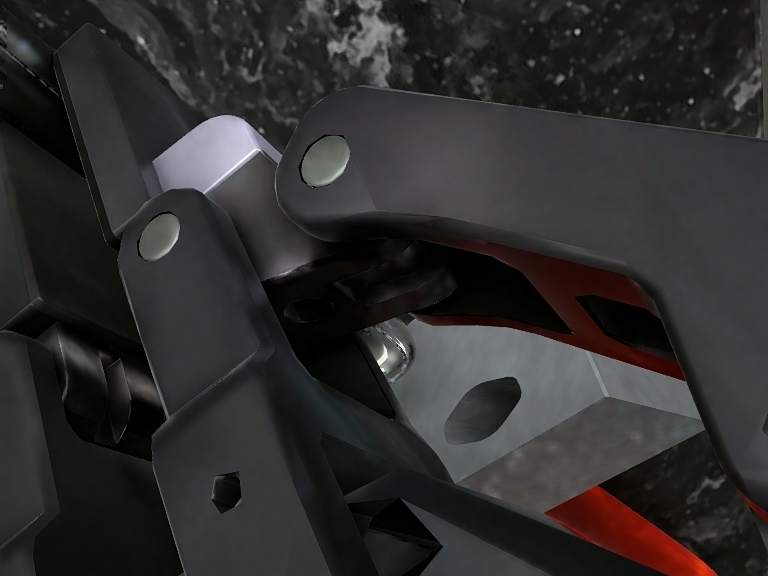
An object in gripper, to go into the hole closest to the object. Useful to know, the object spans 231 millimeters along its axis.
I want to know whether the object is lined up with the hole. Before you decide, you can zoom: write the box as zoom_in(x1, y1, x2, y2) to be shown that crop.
zoom_in(300, 250, 580, 530)
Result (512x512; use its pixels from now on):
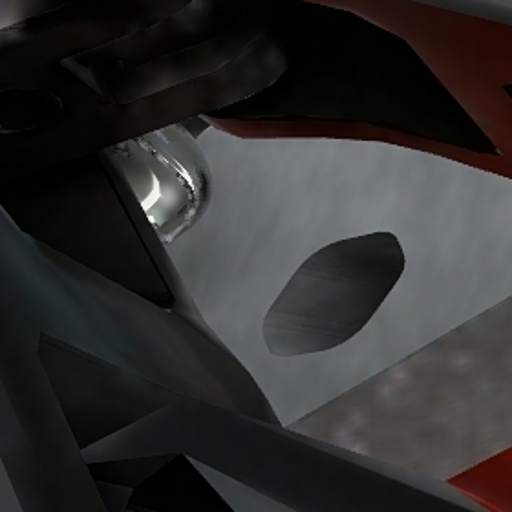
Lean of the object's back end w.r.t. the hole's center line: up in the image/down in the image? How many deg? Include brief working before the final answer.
Leading end at (168, 231)
10 mm back along its center line: (124, 196)
If it were straight, that would be at (106, 218)
The difference has a component of 24.7 px up in the image
At about 8.81 px/mm, that's 24.7 / 8.81 = 2.8 mm
Its back end leans asin(2.8 / 10) = 16° that way, so its leading end points down in the image
Answer: 16° up
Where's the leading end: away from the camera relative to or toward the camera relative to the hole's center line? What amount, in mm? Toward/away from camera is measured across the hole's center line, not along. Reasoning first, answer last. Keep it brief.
Leading end at (168, 231), hole at (331, 295)
Gap along the axis ≈ 18.0 mm
Pushed straight in, it lands at (267, 252)
Its miss has a component of 70.0 px away from the camera
Scale that way ≈ 6.17 px/mm
Offset = 70.0 / 6.17 = 11.3 mm
Answer: 11.3 mm away
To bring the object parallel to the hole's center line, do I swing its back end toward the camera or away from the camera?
Away
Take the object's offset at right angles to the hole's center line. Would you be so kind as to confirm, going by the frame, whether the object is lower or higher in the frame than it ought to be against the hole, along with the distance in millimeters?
Higher, 3.7 mm
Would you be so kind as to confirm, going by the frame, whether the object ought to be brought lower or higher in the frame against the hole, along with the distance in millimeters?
Lower, 3.7 mm
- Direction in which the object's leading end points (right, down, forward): [0.51, 0.47, 0.72]
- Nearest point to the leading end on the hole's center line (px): (230, 276)
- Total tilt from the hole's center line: 19°
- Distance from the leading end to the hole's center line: 11.9 mm
